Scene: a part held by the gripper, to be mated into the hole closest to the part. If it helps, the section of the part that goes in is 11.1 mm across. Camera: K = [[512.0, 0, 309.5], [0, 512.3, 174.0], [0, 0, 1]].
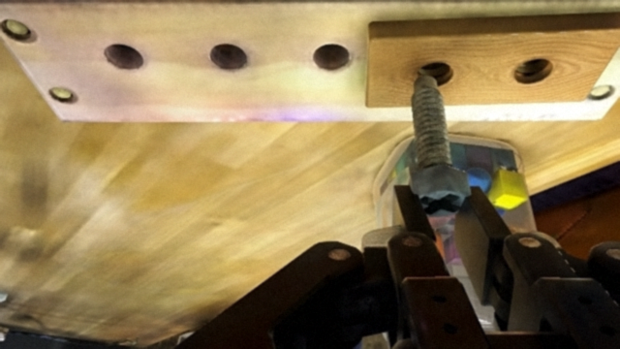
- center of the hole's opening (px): (434, 75)
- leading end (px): (424, 82)
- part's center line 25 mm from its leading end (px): (431, 138)
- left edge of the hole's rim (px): (416, 78)
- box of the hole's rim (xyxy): [416, 63, 453, 87]
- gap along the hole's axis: 4 mm
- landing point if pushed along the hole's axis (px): (423, 73)
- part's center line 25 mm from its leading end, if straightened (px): (432, 138)

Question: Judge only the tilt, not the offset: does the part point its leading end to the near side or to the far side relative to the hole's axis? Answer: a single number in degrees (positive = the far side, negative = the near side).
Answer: 1.0
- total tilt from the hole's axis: 1.2°
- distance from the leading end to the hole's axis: 5 mm
